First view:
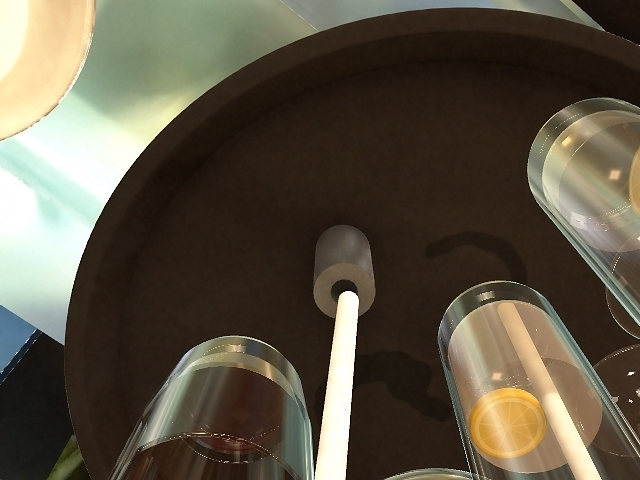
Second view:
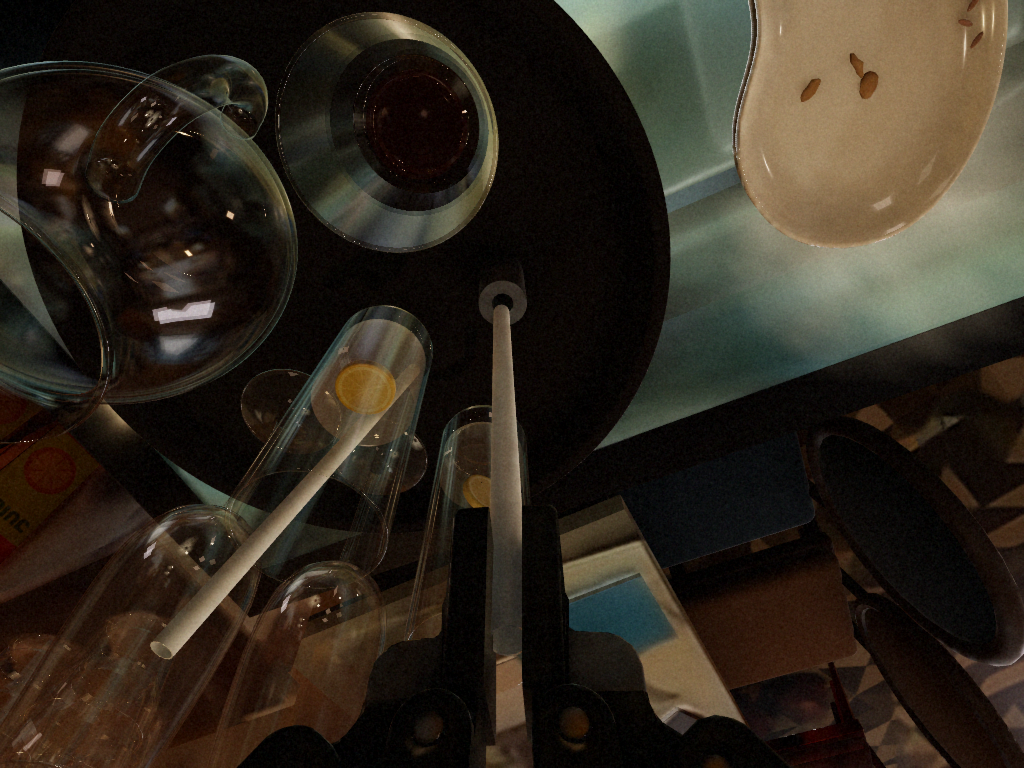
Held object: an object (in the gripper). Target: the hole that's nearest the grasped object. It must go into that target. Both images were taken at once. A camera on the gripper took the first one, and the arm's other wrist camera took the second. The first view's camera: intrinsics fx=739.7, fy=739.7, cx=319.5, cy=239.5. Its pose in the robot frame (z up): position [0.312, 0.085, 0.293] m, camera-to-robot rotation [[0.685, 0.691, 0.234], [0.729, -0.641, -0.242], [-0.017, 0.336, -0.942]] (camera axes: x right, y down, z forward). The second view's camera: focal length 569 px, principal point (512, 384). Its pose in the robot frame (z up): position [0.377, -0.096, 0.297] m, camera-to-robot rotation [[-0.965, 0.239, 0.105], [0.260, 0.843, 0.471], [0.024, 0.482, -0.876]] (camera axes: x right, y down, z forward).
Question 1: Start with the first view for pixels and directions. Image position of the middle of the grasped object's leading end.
(348, 300)

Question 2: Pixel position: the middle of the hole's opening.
(344, 292)

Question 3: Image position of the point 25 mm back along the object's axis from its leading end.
(345, 330)

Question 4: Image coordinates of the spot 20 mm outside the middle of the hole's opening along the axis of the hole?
(344, 313)

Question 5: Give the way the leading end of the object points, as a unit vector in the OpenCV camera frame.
[0.08, -0.37, 0.93]

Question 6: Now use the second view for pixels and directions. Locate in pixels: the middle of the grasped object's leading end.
(501, 312)

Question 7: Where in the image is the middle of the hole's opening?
(502, 303)

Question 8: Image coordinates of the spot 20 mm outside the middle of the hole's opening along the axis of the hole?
(502, 318)

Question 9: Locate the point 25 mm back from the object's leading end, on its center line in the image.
(501, 328)

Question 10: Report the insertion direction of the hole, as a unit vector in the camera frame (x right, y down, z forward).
[-0.02, -0.48, 0.88]

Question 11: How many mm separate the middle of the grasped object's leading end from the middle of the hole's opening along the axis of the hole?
8 mm

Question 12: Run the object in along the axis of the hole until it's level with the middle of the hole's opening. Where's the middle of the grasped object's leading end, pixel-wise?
(501, 306)

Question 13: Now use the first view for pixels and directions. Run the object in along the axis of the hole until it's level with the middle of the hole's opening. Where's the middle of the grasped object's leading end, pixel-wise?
(348, 292)

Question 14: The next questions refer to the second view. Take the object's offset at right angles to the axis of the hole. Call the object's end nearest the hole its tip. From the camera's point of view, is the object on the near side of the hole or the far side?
The far side.

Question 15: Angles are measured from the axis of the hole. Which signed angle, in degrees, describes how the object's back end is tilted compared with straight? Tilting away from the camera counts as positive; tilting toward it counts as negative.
-4°

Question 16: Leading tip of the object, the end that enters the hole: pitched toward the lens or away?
Away

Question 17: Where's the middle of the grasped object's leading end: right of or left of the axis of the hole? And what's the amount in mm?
1 mm left
